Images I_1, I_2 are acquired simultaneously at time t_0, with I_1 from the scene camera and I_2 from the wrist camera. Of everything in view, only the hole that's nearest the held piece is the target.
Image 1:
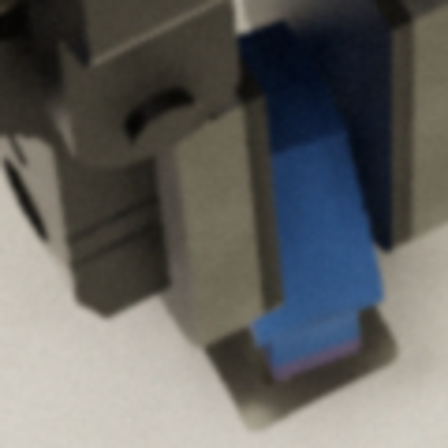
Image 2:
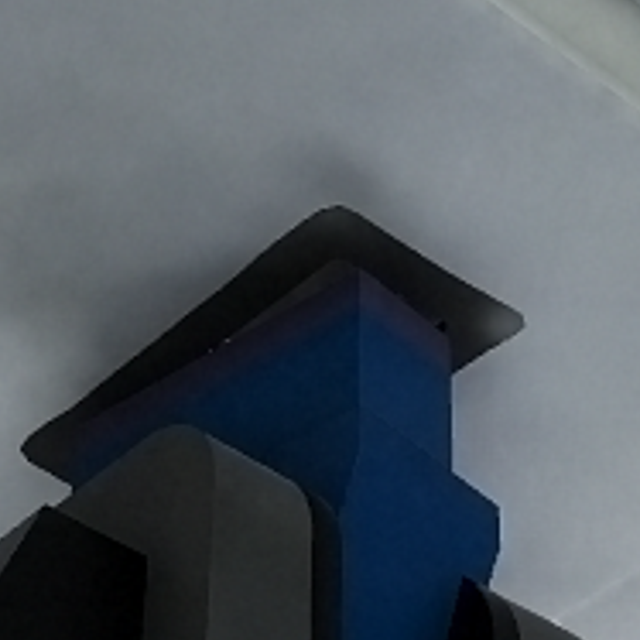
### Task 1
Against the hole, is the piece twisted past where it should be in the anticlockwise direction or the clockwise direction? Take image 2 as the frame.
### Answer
clockwise

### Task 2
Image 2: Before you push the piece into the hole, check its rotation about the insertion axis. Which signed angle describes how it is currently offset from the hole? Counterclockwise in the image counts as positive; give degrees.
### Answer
-7°

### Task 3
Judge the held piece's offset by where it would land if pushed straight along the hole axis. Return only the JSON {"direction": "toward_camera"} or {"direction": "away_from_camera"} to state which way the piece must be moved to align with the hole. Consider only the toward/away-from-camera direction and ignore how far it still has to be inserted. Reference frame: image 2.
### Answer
{"direction": "away_from_camera"}

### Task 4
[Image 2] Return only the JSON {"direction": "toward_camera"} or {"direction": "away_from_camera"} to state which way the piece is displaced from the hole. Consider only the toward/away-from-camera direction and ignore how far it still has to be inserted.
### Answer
{"direction": "toward_camera"}
